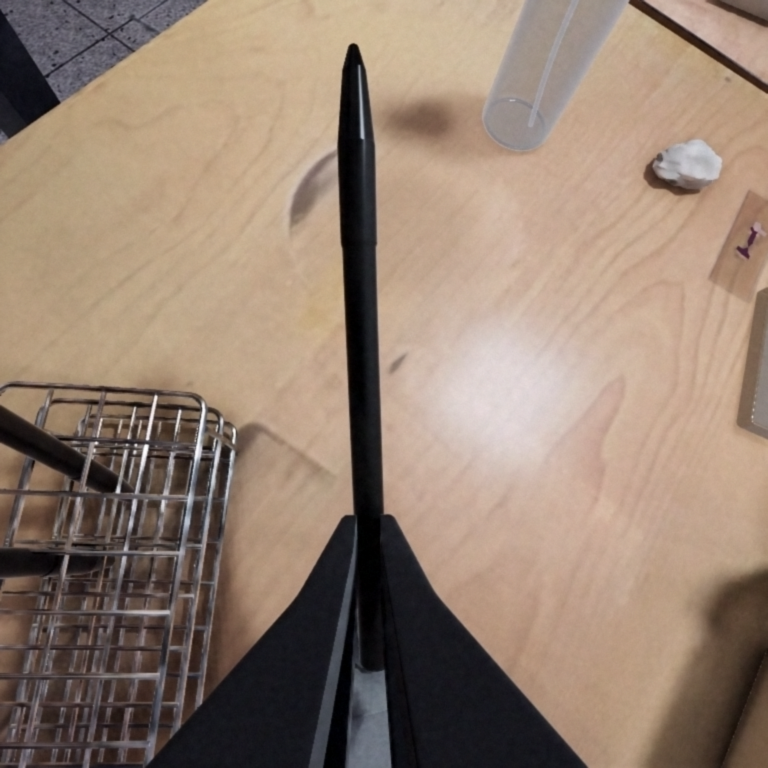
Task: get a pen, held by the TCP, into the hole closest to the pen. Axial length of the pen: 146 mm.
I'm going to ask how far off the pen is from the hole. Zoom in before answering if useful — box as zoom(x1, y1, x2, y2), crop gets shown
zoom(220, 530, 440, 750)
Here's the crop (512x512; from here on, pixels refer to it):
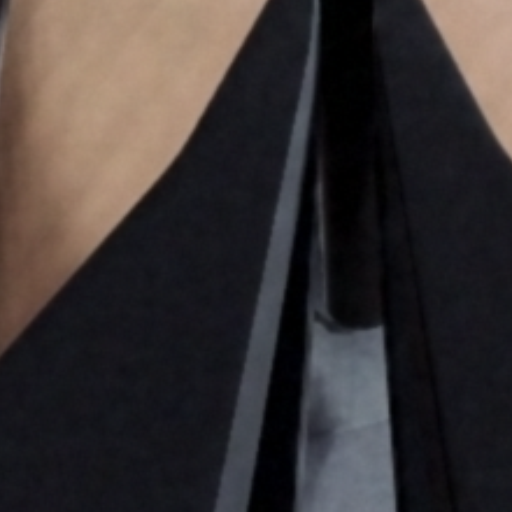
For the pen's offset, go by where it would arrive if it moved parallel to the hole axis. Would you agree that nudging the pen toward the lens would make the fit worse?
Yes
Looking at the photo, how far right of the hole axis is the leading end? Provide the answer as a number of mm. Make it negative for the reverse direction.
1.2
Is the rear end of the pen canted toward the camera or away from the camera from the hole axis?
away
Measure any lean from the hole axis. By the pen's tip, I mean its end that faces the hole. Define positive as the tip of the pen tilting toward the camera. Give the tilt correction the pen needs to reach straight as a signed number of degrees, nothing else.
-3
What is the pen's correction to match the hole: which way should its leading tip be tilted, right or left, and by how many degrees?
Left, 13 degrees
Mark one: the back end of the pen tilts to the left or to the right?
left
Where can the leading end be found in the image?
(358, 304)
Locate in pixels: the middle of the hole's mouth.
(352, 284)
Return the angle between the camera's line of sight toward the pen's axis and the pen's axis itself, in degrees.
49
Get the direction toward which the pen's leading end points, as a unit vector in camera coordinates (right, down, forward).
[0.02, 0.99, 0.16]
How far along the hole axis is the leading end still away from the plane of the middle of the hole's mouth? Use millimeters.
2.0 mm
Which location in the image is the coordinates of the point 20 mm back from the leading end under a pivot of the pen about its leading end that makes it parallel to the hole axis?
(393, 157)
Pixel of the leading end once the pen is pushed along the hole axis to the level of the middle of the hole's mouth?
(355, 318)
